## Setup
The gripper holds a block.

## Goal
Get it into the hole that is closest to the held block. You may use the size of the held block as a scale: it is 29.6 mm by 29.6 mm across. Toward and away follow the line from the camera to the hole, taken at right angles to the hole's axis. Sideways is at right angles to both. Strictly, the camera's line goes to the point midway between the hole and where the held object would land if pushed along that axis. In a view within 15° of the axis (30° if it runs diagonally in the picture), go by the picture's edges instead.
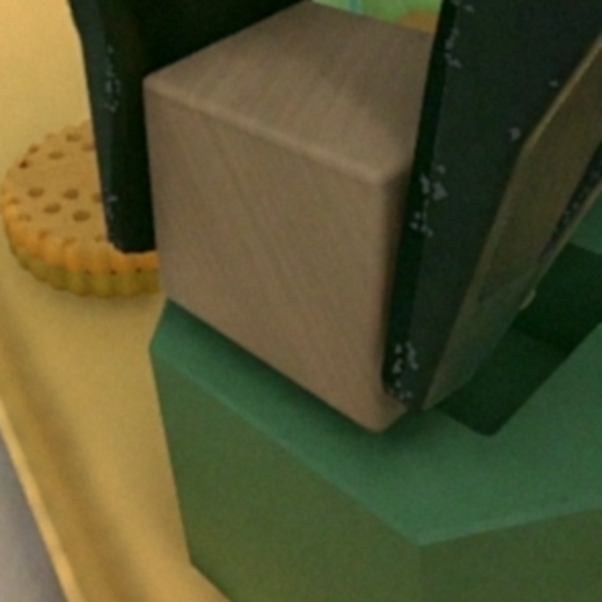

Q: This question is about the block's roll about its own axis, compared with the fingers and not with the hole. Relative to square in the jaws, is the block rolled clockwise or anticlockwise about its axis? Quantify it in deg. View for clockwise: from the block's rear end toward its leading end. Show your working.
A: Across its leading end, its midline runs from (238, 241) to (463, 365)
Square in the fingers, that would run from (236, 242) to (465, 363)
So it's rolled about 1° clockwise
Answer: 1 deg clockwise
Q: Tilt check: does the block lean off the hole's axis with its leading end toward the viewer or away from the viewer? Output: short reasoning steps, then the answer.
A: If it were straight, the block would be seen about 48° from end-on
It's seen about 51° from end-on
Its rear end leans 51 - 48 = 3° away from the viewer, so its leading end points toward the viewer
Answer: Toward
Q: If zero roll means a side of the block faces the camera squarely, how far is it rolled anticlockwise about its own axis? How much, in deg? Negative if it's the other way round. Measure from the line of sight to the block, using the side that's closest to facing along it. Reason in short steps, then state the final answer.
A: Across its leading end, its midline runs from (238, 241) to (463, 365)
Square to the camera, that would run from (208, 281) to (482, 313)
So it's rolled about 36° clockwise
Answer: -36
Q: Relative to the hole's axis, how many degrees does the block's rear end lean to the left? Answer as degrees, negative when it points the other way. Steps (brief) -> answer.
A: Leading end at (338, 296)
20 mm back along its center line: (336, 147)
If it were straight, that would be at (323, 152)
The difference has a component of 13.3 px to the right
At about 9.74 px/mm, that's 13.3 / 9.74 = 1.4 mm
Its rear end leans asin(1.4 / 20) = 4° that way, so its leading end points to the left
Answer: -4
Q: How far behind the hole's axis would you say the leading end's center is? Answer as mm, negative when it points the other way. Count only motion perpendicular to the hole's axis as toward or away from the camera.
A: -6.6
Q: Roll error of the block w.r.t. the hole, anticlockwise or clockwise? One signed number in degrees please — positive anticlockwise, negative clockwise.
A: 1
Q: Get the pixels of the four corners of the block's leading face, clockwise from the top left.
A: (156, 293), (311, 194), (537, 299), (377, 441)
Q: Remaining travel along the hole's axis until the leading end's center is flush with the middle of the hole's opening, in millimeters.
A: 2.7 mm
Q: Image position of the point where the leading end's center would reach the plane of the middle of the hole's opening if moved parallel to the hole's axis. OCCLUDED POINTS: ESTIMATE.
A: (340, 315)
